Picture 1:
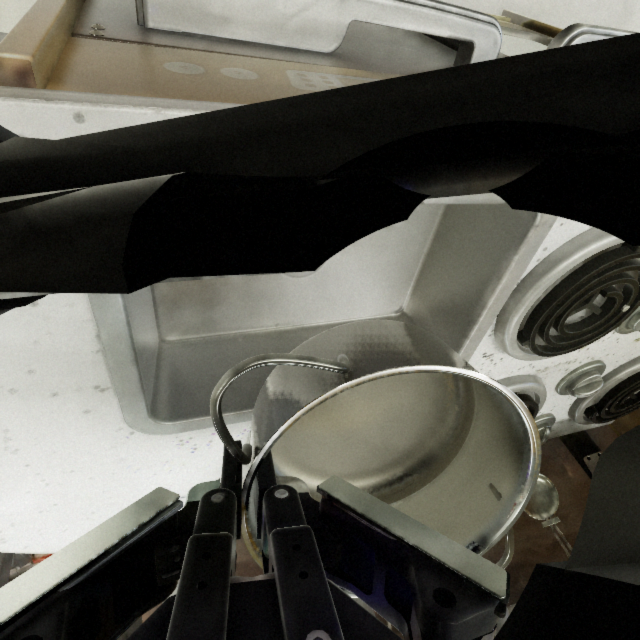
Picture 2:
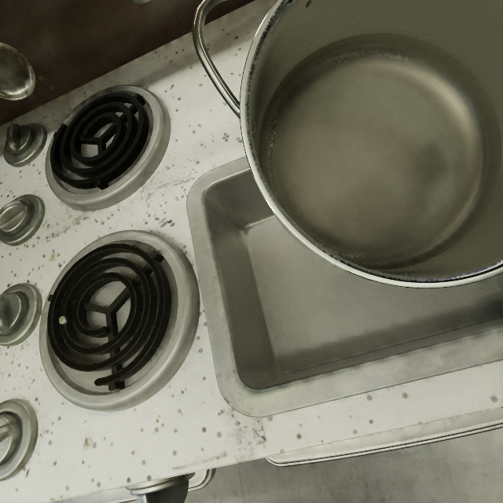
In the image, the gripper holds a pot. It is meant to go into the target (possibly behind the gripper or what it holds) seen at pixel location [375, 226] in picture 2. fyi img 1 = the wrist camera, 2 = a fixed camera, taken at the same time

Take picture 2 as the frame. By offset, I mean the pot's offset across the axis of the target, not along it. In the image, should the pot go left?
No

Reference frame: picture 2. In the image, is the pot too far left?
Yes

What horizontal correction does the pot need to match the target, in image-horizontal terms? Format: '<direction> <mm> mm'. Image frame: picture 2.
right 6.5 mm

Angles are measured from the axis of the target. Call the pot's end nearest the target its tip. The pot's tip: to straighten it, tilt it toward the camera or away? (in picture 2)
Toward, by 15°.

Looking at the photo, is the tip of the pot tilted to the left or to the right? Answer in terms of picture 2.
To the left.

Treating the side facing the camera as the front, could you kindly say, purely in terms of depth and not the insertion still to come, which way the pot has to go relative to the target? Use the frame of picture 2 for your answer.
Toward the front
